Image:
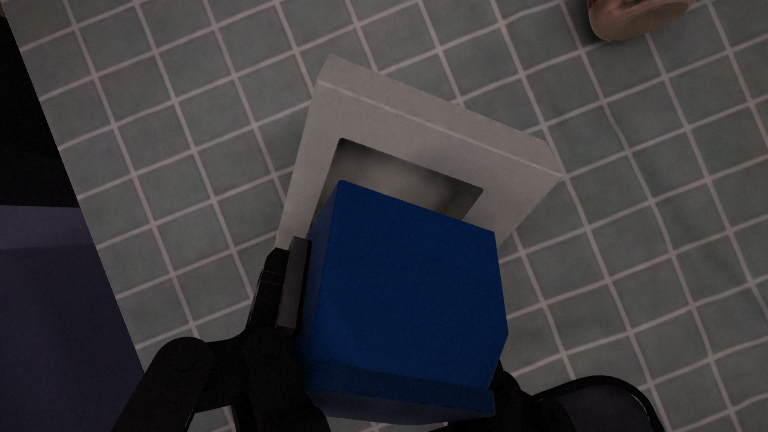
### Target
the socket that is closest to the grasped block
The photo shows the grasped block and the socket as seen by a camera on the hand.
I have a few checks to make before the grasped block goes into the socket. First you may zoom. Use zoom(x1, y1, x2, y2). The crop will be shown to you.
zoom(210, 0, 630, 420)
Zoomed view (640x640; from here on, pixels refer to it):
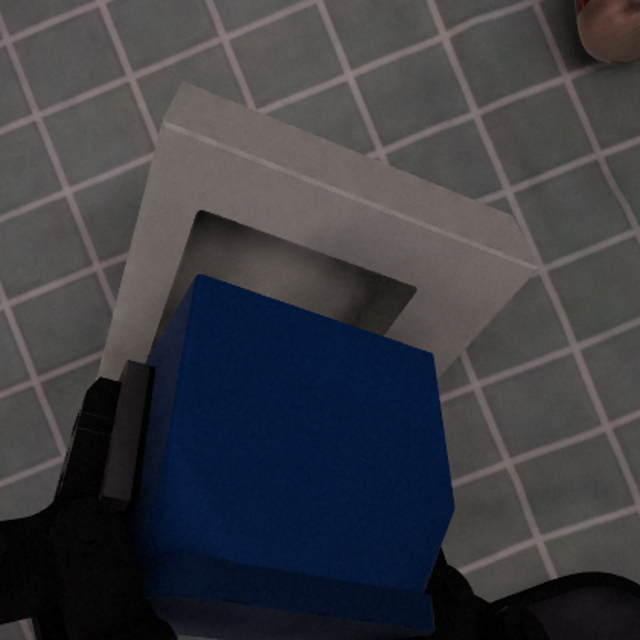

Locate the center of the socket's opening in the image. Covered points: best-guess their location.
(269, 331)

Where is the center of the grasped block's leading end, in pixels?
(267, 375)

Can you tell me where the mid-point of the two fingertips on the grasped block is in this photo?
(257, 422)

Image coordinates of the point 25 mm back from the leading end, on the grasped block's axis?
(261, 464)

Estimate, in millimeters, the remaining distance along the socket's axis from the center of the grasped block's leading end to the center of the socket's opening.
22.5 mm

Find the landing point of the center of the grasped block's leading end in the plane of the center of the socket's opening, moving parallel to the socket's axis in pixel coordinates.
(271, 320)

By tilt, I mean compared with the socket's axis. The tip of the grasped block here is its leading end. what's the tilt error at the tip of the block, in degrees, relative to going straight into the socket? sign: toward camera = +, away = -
+13°

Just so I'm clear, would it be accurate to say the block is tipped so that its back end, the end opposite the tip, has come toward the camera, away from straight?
No

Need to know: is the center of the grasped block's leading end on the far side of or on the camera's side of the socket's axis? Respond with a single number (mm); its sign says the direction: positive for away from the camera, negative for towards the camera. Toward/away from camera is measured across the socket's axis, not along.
-4.6

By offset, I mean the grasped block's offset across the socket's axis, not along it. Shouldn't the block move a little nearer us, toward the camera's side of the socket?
No

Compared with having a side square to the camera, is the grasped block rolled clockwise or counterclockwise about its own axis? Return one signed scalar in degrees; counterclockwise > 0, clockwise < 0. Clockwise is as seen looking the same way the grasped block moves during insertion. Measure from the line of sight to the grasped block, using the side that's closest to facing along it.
-24

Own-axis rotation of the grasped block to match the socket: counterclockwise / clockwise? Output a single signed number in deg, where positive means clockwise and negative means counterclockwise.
-5

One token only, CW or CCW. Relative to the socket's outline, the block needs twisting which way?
CCW
